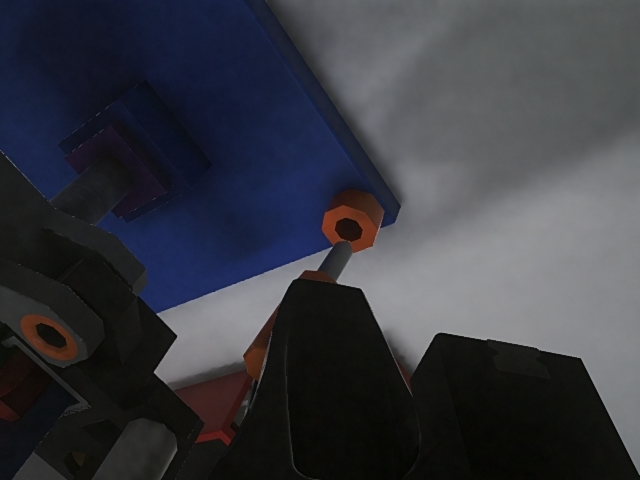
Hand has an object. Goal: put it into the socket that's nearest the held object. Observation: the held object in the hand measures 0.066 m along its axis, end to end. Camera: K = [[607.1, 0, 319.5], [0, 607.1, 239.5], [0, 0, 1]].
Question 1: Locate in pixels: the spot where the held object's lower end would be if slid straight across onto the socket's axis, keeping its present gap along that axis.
[338, 251]
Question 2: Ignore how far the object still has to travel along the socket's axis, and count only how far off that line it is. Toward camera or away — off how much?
4 mm toward the camera.
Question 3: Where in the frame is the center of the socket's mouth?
[348, 229]
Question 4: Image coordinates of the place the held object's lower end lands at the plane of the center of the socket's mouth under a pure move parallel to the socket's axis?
[356, 223]
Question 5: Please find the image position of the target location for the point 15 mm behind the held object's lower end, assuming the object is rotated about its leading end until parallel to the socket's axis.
[334, 272]
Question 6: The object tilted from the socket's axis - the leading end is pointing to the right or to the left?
Right
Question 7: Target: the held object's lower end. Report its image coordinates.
[346, 244]
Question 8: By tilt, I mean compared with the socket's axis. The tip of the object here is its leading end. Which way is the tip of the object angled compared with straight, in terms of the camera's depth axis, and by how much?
Away from the camera, 6°
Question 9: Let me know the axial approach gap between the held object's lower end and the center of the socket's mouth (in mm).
13
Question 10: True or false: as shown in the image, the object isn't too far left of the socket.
True
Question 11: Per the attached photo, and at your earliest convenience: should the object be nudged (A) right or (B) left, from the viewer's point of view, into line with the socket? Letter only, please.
B
